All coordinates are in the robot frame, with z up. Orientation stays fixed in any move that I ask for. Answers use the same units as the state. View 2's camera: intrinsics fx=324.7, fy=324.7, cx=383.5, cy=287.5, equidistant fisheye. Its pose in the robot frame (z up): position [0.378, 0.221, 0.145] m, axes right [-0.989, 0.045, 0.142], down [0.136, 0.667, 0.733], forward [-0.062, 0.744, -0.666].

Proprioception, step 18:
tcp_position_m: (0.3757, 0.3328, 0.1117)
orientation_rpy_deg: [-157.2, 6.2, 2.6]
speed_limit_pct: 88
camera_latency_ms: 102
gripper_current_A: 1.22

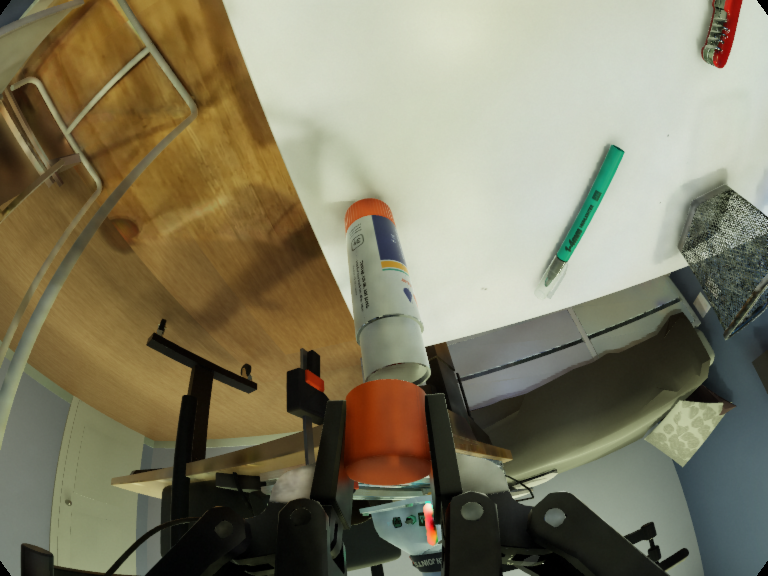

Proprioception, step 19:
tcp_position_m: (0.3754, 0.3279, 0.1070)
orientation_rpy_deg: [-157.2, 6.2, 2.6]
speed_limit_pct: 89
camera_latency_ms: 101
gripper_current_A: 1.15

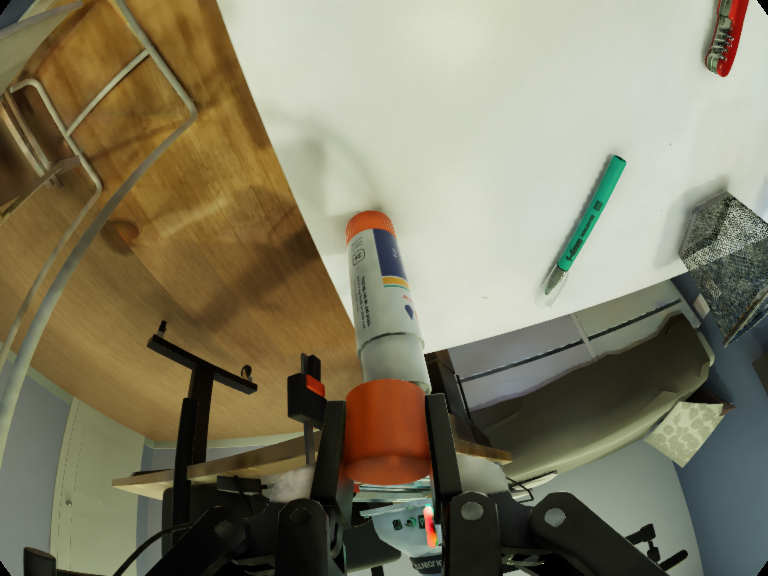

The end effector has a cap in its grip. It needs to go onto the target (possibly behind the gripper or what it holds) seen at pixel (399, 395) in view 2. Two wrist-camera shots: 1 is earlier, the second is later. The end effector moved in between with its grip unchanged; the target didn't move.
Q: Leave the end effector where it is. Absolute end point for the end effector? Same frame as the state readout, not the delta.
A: (0.3754, 0.3279, 0.1070)
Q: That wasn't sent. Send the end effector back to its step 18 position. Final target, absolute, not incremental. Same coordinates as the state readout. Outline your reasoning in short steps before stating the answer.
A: Now at (0.3754, 0.3279, 0.1070)
Move by (0.0003, 0.0049, 0.0047)
x: 0.3754 + 0.0003 = 0.3757
y: 0.3279 + 0.0049 = 0.3328
z: 0.1070 + 0.0047 = 0.1117
Answer: (0.3757, 0.3328, 0.1117)
